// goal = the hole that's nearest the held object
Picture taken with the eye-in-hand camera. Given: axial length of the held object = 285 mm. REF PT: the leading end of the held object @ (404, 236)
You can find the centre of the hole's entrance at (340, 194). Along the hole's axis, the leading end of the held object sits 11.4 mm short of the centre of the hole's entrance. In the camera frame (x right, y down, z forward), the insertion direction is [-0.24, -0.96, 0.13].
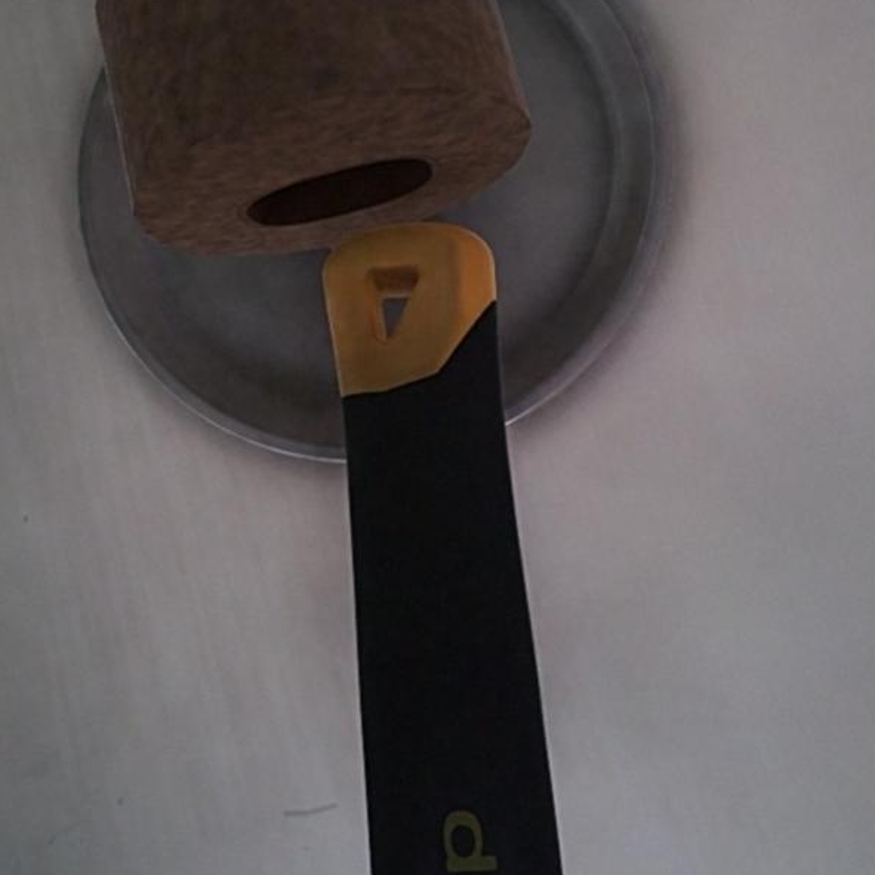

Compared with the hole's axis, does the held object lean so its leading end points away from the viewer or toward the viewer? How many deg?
8° away
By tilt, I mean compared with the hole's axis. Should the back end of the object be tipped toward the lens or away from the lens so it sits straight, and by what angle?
Away from the lens, 8°
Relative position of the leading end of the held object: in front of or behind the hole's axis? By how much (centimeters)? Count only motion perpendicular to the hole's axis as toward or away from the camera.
0.37 cm behind
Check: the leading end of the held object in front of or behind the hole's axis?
Behind
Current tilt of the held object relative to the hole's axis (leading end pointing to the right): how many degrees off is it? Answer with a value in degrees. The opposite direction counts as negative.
9
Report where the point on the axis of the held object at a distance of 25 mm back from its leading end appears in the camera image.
(413, 347)
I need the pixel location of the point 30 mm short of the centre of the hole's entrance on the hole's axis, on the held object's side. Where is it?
(372, 328)
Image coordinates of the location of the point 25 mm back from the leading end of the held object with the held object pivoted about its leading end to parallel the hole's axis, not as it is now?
(432, 346)
